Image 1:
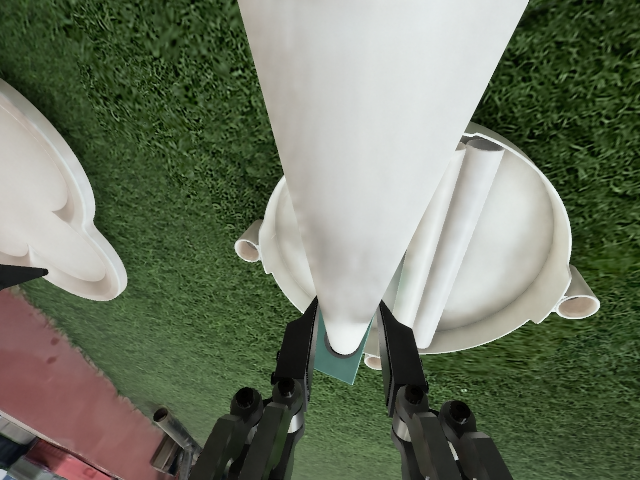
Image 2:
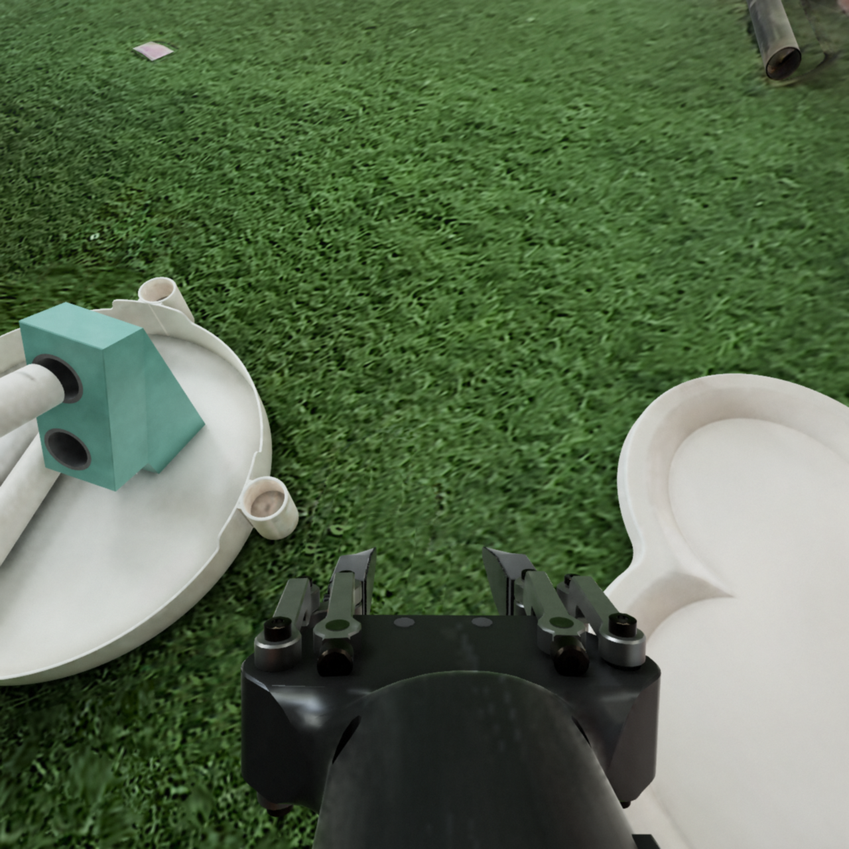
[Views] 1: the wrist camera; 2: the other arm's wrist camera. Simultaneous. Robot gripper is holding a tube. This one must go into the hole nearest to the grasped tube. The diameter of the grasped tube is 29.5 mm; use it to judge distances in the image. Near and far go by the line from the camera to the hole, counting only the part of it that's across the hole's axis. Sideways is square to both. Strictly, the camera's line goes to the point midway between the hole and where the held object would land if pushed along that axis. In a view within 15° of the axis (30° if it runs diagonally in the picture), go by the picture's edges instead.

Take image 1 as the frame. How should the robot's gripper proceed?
Tilt the tube's rear end 3 degrees left, pivoting on its leading end. Shift the tube 2.2 mm left. Then guide it straight in.
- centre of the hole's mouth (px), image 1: (342, 338)
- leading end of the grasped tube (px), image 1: (344, 337)
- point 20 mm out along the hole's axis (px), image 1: (341, 335)
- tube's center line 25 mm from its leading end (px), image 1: (344, 333)
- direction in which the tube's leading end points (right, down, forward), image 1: [0.06, 0.44, 0.90]
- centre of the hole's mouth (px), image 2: (57, 379)
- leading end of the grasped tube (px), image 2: (44, 384)
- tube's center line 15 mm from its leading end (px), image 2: (24, 395)
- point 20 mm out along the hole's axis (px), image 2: (32, 393)
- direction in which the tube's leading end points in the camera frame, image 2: [0.24, -0.51, 0.83]
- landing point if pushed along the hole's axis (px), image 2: (54, 379)
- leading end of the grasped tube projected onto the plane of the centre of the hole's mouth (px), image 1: (344, 338)
